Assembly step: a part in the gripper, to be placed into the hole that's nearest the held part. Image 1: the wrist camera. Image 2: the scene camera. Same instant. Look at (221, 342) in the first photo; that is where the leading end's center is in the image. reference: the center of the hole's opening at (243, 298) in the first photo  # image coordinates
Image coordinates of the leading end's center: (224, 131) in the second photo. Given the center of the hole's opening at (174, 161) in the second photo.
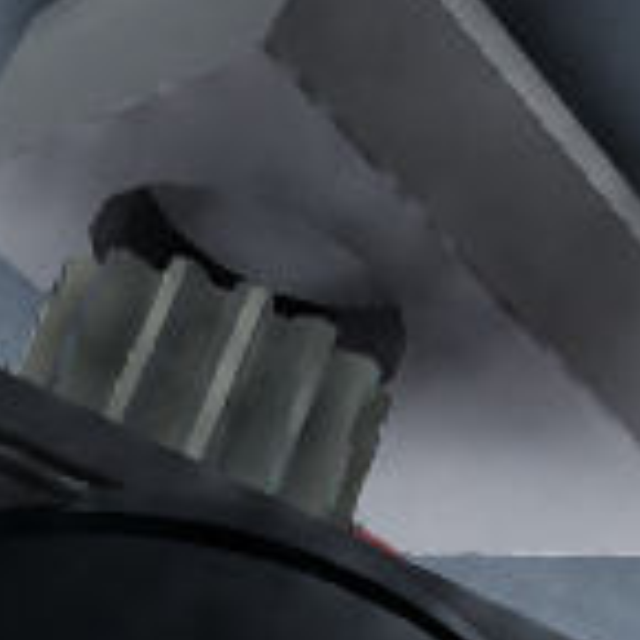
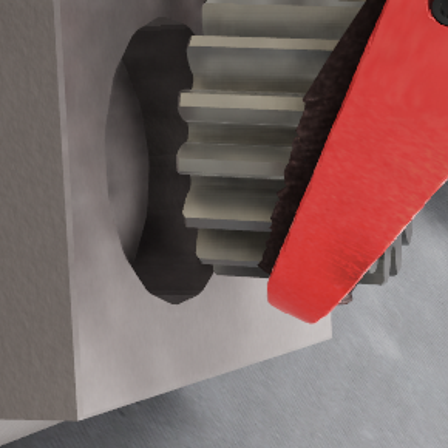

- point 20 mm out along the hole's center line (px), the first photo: (179, 429)
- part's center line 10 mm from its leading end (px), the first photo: (190, 417)
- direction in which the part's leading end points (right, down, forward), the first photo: [0.38, -0.85, 0.35]
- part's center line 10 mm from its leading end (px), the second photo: (289, 134)
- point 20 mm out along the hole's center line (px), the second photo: (297, 157)
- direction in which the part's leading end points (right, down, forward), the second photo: [-0.98, -0.06, 0.21]
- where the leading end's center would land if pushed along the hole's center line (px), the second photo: (164, 133)
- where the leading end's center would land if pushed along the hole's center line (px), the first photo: (251, 279)
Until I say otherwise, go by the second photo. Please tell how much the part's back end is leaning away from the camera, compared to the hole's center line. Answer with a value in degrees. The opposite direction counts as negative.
6.6
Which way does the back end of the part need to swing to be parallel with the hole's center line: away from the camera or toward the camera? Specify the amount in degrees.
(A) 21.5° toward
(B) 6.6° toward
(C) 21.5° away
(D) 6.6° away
B
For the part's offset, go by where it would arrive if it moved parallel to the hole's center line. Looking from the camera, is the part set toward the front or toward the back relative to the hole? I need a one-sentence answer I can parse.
It is set toward the front.
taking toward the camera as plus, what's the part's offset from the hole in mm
+2.8 mm
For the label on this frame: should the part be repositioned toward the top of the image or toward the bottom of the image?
Bottom
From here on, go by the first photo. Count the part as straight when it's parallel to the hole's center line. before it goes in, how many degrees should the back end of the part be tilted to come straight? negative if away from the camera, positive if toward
+7.3°
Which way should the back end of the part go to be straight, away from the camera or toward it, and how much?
Toward the camera, 7.3 degrees.
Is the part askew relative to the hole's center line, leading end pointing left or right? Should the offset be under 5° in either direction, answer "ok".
ok
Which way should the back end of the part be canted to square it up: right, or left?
It should be canted left.
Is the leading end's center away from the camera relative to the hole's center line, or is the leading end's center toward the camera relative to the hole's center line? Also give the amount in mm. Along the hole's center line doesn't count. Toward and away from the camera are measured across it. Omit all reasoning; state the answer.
toward, 5.0 mm
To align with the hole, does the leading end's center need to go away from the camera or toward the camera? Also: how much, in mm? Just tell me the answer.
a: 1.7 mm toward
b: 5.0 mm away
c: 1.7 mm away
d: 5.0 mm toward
b
